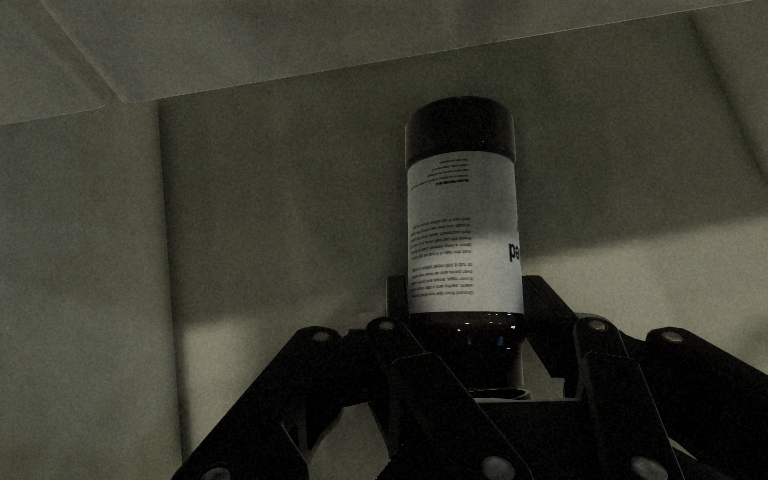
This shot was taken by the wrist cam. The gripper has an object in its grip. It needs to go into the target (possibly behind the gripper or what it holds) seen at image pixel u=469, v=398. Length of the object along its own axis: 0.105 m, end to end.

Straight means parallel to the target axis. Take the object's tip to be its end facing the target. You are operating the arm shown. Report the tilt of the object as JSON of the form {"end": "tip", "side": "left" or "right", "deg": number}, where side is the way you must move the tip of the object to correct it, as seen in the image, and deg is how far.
{"end": "tip", "side": "right", "deg": 8}
